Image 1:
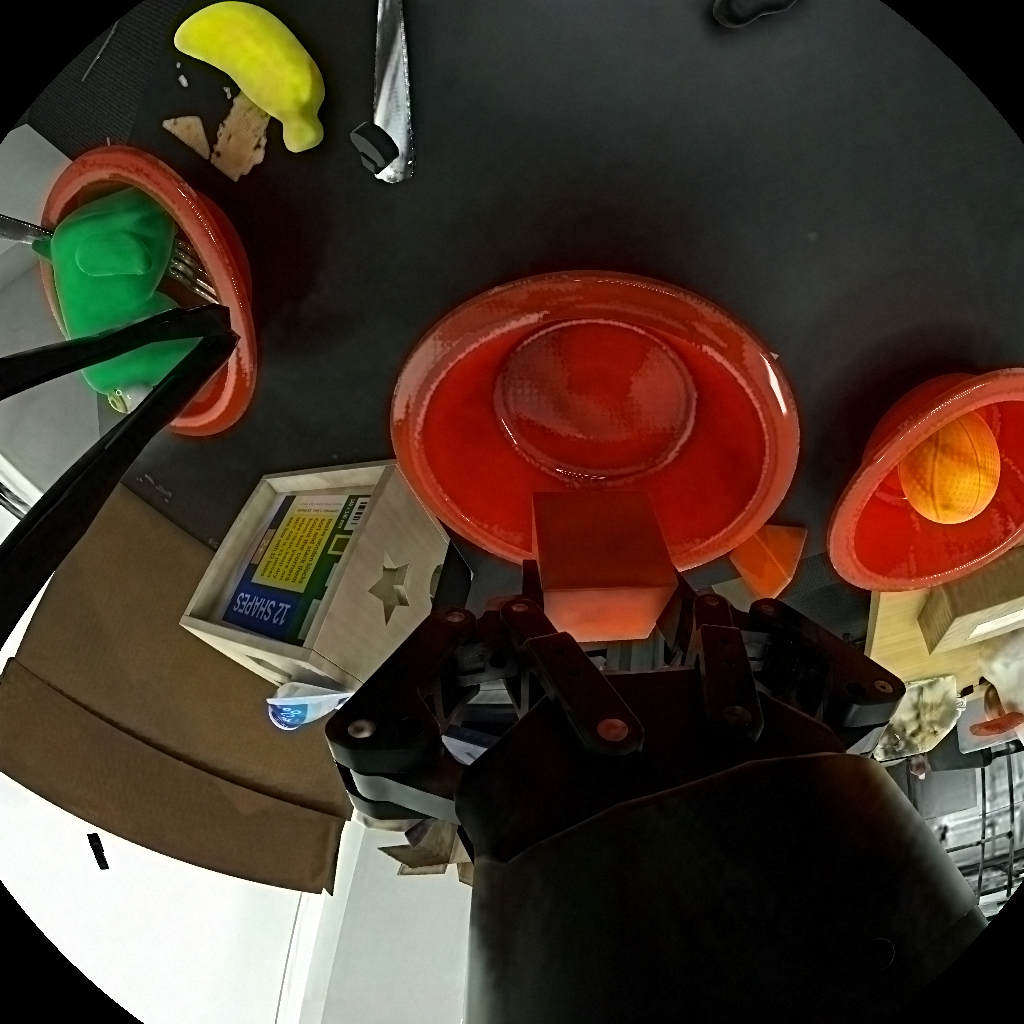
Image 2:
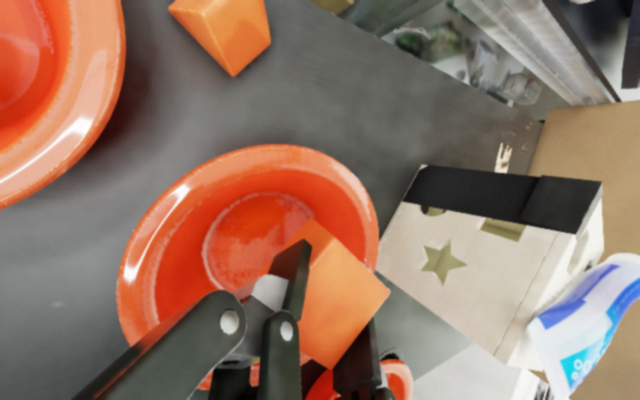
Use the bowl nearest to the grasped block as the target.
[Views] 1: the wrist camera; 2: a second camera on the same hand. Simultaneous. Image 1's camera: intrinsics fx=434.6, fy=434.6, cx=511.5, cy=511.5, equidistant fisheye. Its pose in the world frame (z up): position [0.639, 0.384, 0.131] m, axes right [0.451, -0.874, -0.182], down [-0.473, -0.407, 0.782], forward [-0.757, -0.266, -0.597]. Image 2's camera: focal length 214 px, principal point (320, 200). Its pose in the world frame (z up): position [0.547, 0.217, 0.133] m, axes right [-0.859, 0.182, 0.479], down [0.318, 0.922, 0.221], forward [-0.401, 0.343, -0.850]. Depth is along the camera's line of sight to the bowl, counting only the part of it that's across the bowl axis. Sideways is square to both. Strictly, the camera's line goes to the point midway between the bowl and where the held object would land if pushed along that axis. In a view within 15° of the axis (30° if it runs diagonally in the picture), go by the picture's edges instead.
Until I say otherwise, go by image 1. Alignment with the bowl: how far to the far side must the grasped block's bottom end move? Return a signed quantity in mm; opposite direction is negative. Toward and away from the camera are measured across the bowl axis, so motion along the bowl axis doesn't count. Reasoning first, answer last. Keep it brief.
Image 1: leading end at (585, 525), bowl at (588, 478)
Image 2: leading end at (309, 265), bowl at (287, 274)
Let g be the gap along the axis, d the offset away from image 1's camera, and s the offset to the right in image 1
s ≈ 0.8 mm
In image 1 it looks 20.2 mm out along the axis: 0.74 g + 0.68 d = 20.2
In image 2 it looks 14.5 mm across the axis (right is positive): 0.95 d - 0.3 s = 14.5
Solving: g = 13.0 mm, d = 15.5 mm
Answer: -15.5
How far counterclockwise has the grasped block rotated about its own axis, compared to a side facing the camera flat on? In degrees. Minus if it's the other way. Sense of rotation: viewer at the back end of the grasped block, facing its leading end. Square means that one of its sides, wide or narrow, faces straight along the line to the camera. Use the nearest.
-10
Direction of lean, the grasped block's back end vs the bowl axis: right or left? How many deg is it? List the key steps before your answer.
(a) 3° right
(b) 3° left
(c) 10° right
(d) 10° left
Leading end at (585, 525)
30 mm back along its center line: (592, 586)
If it were straight, that would be at (579, 586)
The difference has a component of 13.1 px right
At about 2.53 px/mm, that's 13.1 / 2.53 = 5.2 mm
Its back end leans asin(5.2 / 30) = 10° that way, so its leading end points left
Answer: c
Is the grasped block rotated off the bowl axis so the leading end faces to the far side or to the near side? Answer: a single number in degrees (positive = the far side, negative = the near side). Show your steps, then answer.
If it were straight, the grasped block would be seen about 54° from end-on
It's seen about 54° from end-on
Its back end leans 54 - 54 = 0°
Answer: 0
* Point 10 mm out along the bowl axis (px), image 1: (586, 496)
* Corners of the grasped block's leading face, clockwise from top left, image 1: (532, 489), (648, 488), (627, 554), (531, 556)
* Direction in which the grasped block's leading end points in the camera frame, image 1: [0.01, -0.78, 0.63]
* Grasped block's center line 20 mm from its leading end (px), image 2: (320, 280)
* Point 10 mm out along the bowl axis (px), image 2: (292, 282)
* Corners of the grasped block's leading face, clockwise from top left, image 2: (310, 216), (353, 258), (308, 312), (257, 274)
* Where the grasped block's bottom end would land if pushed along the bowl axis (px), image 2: (301, 256)
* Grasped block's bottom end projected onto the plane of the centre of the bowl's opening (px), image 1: (587, 502)
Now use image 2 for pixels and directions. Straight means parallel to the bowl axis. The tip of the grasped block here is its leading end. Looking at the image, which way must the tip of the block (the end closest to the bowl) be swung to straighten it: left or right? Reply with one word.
left
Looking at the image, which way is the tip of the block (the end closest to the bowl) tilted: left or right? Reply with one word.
right
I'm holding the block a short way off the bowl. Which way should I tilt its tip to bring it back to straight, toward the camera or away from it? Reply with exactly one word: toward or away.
toward
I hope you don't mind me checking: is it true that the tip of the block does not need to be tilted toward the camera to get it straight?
No
